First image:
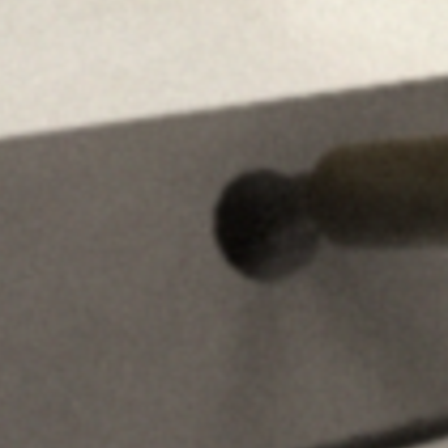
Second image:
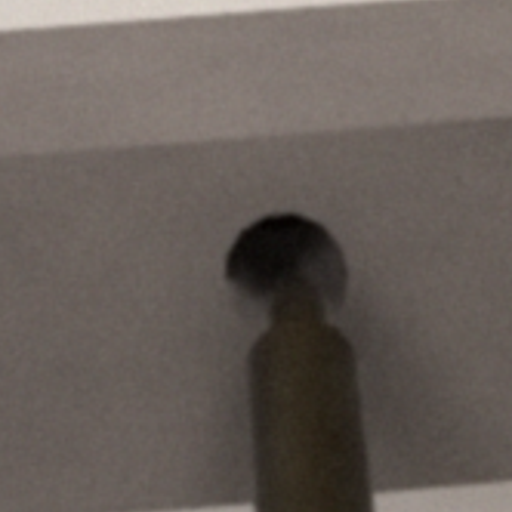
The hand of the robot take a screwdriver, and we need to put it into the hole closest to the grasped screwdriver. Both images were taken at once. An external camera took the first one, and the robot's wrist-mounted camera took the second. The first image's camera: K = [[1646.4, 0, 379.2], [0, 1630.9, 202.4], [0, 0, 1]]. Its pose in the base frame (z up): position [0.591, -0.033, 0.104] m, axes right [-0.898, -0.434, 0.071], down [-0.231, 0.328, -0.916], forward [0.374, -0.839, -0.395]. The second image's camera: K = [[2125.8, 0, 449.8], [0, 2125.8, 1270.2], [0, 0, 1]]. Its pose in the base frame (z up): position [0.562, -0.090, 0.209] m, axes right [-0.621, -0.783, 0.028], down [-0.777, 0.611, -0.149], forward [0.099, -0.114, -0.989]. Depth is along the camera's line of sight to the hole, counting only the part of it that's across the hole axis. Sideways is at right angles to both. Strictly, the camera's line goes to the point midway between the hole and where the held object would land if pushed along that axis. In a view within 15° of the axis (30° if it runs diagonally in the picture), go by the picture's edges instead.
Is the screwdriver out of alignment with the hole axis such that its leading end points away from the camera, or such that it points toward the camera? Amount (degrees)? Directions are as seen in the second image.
Toward, 10°
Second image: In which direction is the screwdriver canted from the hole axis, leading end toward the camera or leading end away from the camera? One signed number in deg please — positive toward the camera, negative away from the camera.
10
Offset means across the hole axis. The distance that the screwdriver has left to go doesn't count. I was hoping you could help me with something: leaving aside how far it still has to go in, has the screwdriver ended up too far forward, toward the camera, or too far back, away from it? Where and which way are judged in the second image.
forward
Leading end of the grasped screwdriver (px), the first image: [275, 198]
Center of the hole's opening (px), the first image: [267, 226]
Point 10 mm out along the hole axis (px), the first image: [317, 206]
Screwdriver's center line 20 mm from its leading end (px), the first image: [387, 196]
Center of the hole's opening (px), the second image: [286, 277]
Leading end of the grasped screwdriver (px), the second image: [292, 256]
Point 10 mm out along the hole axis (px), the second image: [292, 330]
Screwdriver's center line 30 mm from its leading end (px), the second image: [313, 493]
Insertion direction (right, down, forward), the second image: [-0.10, -0.75, 0.66]
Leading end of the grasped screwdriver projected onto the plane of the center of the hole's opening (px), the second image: [292, 250]
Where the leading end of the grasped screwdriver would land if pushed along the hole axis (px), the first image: [269, 201]
